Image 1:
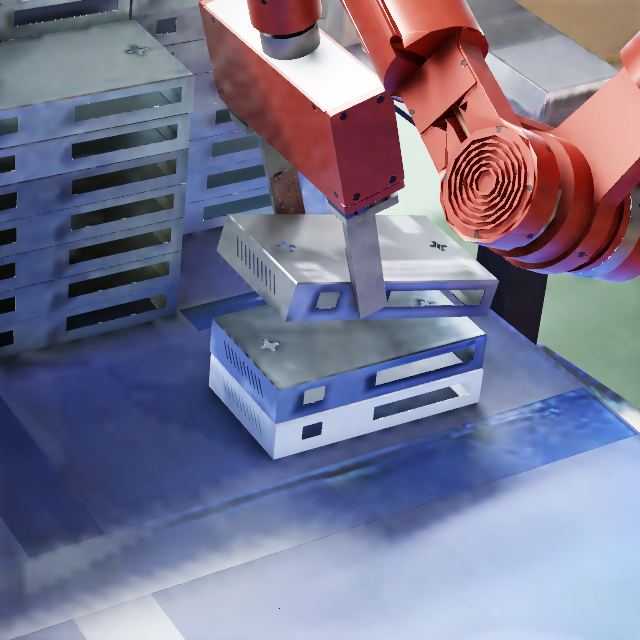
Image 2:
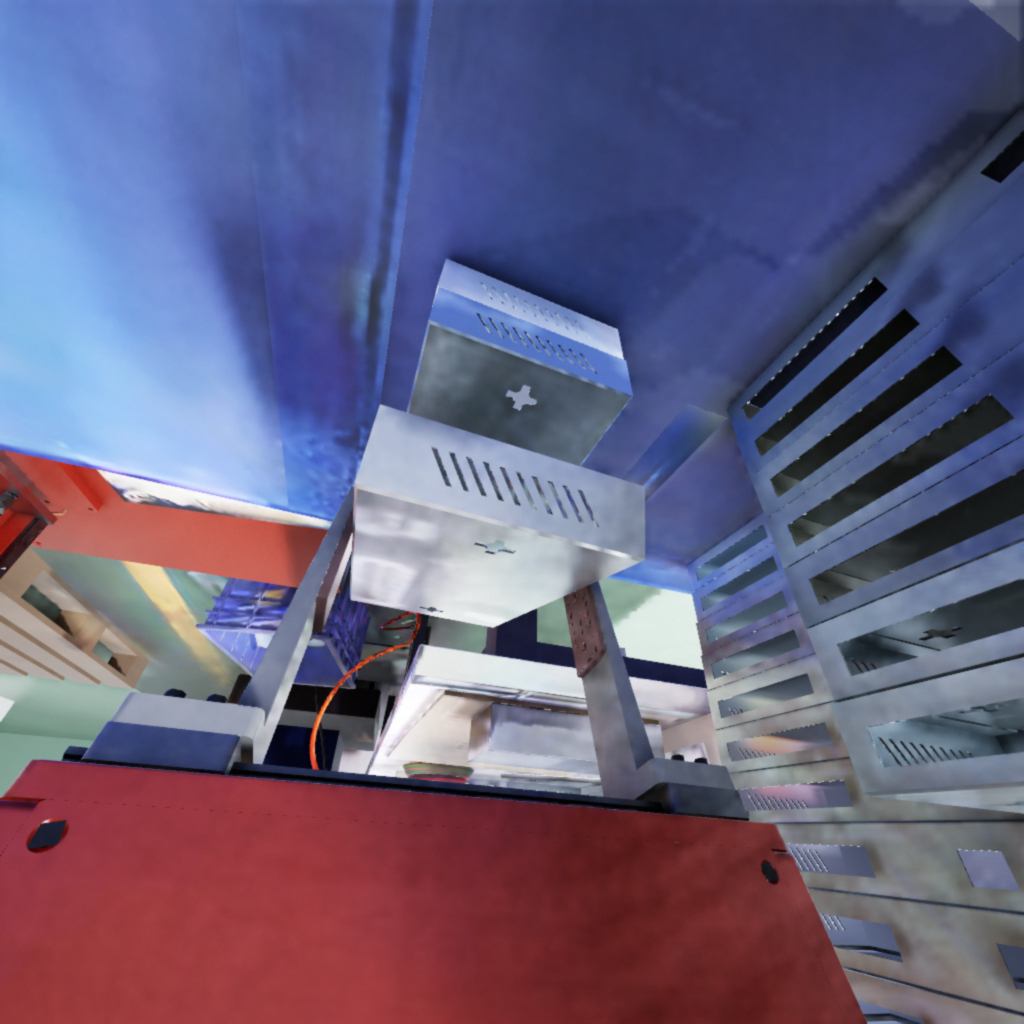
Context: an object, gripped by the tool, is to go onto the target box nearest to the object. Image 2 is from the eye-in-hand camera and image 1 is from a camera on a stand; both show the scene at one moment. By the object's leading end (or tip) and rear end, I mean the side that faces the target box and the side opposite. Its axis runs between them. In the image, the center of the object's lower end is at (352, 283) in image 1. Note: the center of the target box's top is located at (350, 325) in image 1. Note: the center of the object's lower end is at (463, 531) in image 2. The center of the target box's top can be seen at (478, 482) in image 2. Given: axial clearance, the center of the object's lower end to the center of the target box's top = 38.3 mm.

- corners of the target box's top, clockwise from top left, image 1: (211, 316), (416, 267), (488, 334), (277, 389)
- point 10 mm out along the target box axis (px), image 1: (351, 313)
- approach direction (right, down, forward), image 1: [-0.08, 0.83, 0.55]
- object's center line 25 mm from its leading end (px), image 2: (454, 580)
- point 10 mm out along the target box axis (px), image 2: (476, 495)
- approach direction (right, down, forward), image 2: [0.05, -0.79, 0.61]
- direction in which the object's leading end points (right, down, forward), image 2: [0.13, -0.90, 0.42]
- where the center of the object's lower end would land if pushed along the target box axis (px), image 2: (471, 473)
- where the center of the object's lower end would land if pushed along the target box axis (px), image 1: (347, 331)
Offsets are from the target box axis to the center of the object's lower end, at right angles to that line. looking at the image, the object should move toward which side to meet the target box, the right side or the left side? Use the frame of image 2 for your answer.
the right side
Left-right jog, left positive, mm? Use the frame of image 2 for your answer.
-4.3 mm
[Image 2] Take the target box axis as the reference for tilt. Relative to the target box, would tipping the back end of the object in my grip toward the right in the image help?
Yes
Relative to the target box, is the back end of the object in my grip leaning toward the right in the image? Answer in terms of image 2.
No
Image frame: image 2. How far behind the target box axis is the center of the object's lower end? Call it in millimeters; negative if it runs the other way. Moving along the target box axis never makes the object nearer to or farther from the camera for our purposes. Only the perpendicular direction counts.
-6.2
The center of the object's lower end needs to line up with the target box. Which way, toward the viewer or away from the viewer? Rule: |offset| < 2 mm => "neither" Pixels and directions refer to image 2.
away
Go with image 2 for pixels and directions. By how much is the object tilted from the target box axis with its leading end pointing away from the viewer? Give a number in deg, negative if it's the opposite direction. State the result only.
-13
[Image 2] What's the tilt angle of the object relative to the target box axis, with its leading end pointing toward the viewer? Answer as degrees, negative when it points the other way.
13
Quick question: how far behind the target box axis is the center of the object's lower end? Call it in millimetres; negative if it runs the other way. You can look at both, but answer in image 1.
-7.5
